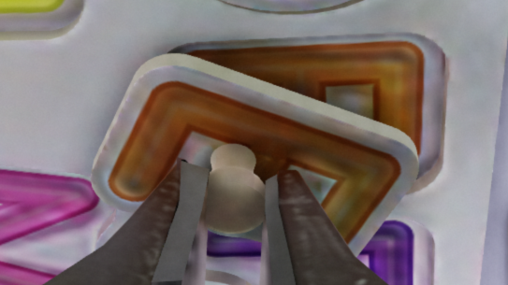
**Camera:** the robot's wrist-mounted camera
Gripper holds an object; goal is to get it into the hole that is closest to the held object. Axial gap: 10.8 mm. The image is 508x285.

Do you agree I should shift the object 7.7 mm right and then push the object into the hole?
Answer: No. Tilt the object's tail end 5.8 deg closer to the camera, pivoting on its leading end. Turn it 27.8 deg counterclockwise, as seen from its tail end. Then make that move, and guide it straight in.

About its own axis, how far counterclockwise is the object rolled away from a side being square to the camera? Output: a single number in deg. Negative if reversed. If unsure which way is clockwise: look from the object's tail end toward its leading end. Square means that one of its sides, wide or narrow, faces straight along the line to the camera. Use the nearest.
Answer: -22.5

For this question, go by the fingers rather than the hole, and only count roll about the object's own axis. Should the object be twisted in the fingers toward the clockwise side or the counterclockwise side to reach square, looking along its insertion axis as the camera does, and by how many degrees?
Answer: the counterclockwise side, 20.5 degrees

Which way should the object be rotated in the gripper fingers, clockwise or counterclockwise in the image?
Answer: Counterclockwise

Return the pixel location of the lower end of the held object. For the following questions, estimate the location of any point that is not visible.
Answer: [252, 163]

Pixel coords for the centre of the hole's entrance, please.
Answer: [301, 122]

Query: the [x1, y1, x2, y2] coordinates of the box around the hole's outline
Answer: [154, 33, 448, 203]

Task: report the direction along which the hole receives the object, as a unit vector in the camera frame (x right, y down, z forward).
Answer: [0.05, -0.53, 0.84]

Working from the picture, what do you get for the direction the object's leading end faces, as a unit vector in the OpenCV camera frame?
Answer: [0.05, -0.62, 0.79]

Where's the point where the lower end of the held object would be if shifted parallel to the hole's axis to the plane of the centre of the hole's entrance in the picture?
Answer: [253, 122]

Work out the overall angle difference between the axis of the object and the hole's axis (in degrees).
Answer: 5.8 deg
